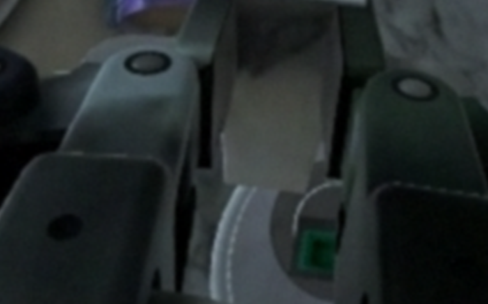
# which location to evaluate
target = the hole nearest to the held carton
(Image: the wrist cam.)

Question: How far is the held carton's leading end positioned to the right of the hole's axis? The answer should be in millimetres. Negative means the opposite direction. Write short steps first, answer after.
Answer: Leading end at [267, 167], hole at [332, 252]
Gap along the axis ≈ 110.5 mm
Pushed straight in, it lands at [331, 252]
Its miss has a component of 0.7 px left
Scale that way ≈ 1.99 px/mm
Offset = 0.7 / 1.99 = 0.4 mm
=> -0.4
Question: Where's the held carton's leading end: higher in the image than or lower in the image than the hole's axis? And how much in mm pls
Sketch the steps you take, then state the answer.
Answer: Leading end at [267, 167], hole at [332, 252]
Gap along the axis ≈ 110.5 mm
Pushed straight in, it lands at [331, 252]
Its miss has a component of 0.5 px toward the top of the picture
Scale that way ≈ 2.05 px/mm
Offset = 0.5 / 2.05 = 0.2 mm
=> Higher, 0.2 mm
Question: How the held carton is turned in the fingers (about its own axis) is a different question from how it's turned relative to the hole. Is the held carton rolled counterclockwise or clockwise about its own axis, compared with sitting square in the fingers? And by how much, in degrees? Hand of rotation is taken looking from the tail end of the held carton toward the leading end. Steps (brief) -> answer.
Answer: Across its leading end, its midline runs from [227, 162] to [306, 172]
Square in the fingers, that would run from [227, 162] to [306, 171]
So it's rolled about 1° clockwise
=> Clockwise, 1°
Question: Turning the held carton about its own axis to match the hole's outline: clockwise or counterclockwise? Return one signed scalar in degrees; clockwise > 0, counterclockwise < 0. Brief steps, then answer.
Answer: Across its leading end, its midline runs from [227, 162] to [306, 172]
Matched to the hole, that would run from [228, 158] to [306, 175]
So it's rolled about 5° counterclockwise
=> 5
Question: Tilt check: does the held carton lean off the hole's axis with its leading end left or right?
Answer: Left
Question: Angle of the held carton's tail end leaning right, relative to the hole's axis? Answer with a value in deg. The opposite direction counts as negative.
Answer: 19
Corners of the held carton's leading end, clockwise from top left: [231, 141], [308, 150], [304, 194], [224, 184]
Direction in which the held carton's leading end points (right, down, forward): [-0.04, 0.53, 0.85]
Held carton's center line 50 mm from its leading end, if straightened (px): [210, 91]
